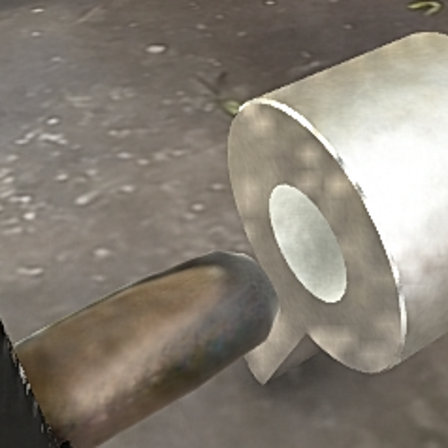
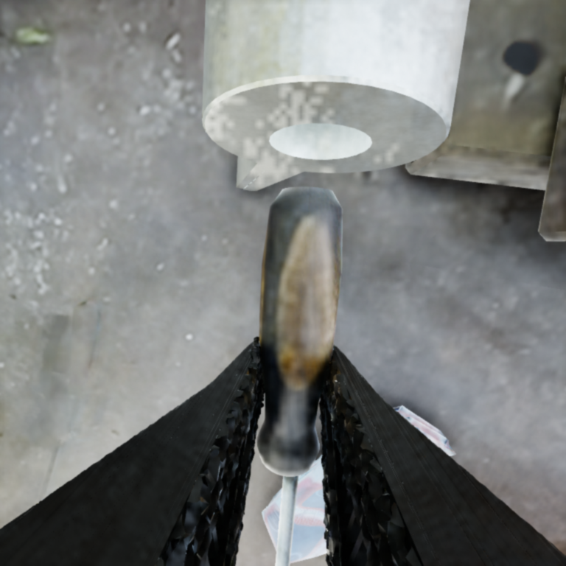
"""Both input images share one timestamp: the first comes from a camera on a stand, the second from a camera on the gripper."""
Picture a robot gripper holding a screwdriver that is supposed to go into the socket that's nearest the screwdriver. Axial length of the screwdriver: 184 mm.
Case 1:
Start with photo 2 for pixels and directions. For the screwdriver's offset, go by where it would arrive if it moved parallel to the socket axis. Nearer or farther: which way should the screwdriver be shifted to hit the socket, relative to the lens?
Nearer

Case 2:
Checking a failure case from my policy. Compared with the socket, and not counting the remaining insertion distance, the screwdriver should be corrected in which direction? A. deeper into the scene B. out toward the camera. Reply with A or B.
B

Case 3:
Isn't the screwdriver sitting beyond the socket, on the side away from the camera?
Yes

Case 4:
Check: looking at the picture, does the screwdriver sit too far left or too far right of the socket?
Too far left

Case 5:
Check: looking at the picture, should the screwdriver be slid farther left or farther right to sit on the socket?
Farther right

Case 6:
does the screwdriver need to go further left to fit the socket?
no
